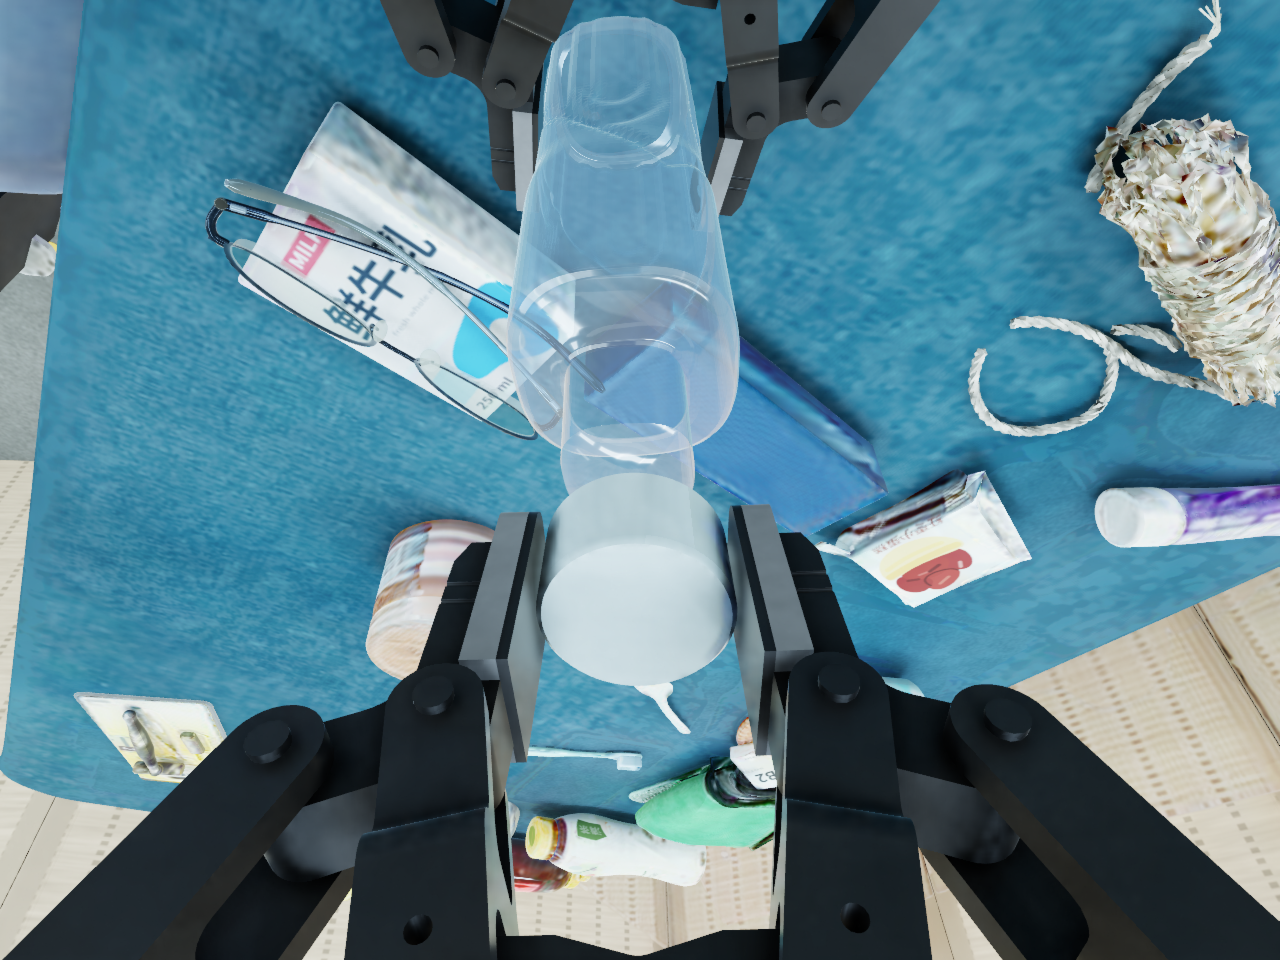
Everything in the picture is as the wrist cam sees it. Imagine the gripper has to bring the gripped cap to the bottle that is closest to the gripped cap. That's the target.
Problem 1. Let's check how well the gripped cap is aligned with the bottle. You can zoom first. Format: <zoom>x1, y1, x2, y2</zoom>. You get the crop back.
<zoom>450, 310, 860, 720</zoom>
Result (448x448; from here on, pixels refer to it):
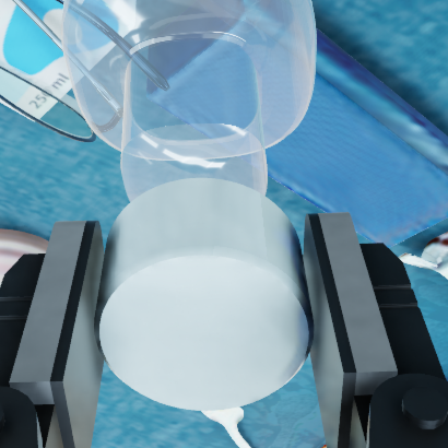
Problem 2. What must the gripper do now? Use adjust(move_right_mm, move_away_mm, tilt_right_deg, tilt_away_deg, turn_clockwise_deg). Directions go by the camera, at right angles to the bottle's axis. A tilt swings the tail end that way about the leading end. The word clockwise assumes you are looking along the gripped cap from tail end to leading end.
adjust(-1.0, -7.5, 1, 14, 0)
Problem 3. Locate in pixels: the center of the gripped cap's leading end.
[203, 261]
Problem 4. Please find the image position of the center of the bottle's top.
[195, 178]
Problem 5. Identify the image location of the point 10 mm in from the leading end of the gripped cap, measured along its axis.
[203, 301]
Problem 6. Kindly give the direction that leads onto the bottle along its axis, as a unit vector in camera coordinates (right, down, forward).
[-0.03, -0.75, 0.67]
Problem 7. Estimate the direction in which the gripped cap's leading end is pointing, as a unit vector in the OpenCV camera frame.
[0.00, -0.56, 0.83]
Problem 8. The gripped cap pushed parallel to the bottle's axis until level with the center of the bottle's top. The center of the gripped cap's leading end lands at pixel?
[201, 206]
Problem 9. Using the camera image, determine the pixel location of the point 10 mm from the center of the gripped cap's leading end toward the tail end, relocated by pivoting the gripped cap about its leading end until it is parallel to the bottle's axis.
[205, 311]
